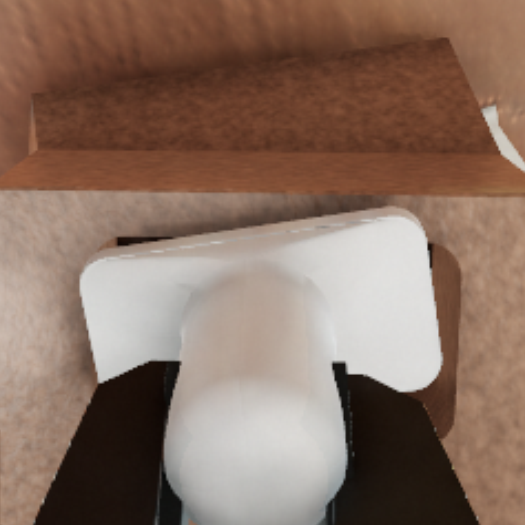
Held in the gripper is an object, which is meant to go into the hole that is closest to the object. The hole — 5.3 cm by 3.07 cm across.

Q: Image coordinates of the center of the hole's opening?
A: (271, 342)
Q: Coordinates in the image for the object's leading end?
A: (258, 312)
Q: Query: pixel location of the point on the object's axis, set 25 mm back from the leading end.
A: (256, 379)
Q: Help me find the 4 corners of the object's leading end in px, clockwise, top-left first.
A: (78, 251), (418, 200), (441, 373), (111, 414)
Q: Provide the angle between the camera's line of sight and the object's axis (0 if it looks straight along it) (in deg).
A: 20
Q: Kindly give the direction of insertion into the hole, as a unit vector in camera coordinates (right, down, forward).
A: [0.13, -0.20, 0.97]
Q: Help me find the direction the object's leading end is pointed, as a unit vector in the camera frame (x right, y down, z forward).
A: [0.13, -0.28, 0.95]
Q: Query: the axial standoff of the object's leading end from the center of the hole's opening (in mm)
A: 2.3
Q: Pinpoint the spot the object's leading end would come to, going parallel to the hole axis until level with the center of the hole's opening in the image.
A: (259, 307)
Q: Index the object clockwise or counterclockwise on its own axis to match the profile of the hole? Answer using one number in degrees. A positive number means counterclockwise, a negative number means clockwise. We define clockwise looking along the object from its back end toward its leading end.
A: -10
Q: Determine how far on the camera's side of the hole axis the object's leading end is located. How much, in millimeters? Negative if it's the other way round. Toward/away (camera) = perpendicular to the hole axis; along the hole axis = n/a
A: 5.1
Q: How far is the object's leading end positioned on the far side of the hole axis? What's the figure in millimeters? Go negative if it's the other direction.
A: -5.1
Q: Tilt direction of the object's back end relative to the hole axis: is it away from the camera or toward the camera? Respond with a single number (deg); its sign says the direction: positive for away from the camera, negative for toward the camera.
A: 5
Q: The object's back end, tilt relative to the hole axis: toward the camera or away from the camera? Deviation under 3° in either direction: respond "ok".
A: Away
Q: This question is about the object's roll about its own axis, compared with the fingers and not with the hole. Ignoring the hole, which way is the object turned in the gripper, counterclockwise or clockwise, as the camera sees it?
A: It's turned counterclockwise in the gripper.
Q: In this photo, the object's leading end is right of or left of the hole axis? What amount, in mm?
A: 1.9 mm left
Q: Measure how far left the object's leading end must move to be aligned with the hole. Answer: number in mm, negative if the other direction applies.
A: -1.9
